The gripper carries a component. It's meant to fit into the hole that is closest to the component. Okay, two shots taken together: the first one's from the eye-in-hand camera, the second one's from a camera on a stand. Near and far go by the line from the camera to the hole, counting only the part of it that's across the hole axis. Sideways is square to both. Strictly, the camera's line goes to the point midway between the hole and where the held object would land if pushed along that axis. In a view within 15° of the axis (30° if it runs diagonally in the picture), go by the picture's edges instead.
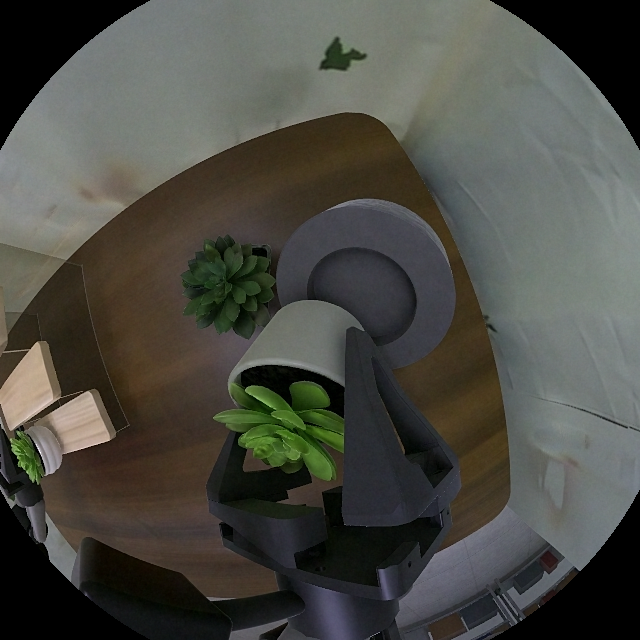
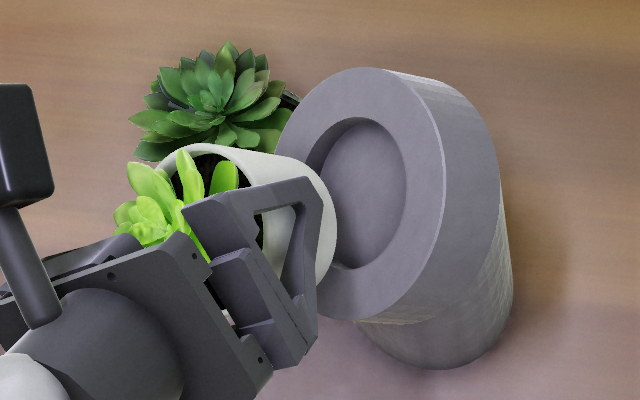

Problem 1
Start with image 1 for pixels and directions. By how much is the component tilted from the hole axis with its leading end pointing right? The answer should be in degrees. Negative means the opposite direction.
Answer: -10
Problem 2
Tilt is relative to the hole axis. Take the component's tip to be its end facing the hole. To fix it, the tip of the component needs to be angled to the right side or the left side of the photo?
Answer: It needs to be angled to the right side.
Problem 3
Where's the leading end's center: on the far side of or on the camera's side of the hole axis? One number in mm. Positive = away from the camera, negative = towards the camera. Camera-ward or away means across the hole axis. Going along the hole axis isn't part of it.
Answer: +32.6
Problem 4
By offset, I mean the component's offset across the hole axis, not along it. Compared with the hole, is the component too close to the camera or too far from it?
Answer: Too far
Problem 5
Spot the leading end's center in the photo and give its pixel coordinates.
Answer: (317, 339)
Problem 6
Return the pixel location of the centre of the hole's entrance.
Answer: (359, 302)
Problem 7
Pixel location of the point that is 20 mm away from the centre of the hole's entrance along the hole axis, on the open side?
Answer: (349, 322)
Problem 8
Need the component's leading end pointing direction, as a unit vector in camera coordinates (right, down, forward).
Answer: [0.19, -0.61, 0.77]
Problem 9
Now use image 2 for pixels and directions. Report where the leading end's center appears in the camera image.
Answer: (282, 228)
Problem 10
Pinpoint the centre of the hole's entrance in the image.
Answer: (350, 193)
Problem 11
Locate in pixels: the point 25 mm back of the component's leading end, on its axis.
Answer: (243, 230)
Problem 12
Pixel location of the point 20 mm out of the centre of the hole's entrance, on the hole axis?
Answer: (315, 188)
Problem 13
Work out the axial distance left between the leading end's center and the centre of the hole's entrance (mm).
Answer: 7.8
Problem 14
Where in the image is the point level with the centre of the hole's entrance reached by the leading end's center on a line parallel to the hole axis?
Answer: (296, 230)
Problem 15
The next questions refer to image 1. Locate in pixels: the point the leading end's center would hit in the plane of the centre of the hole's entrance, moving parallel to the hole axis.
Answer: (322, 332)
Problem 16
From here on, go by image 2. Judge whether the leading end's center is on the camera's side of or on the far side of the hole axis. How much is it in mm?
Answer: 29.3 mm to the far side
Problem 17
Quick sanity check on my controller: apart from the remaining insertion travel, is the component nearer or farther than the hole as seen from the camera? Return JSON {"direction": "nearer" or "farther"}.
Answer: {"direction": "farther"}
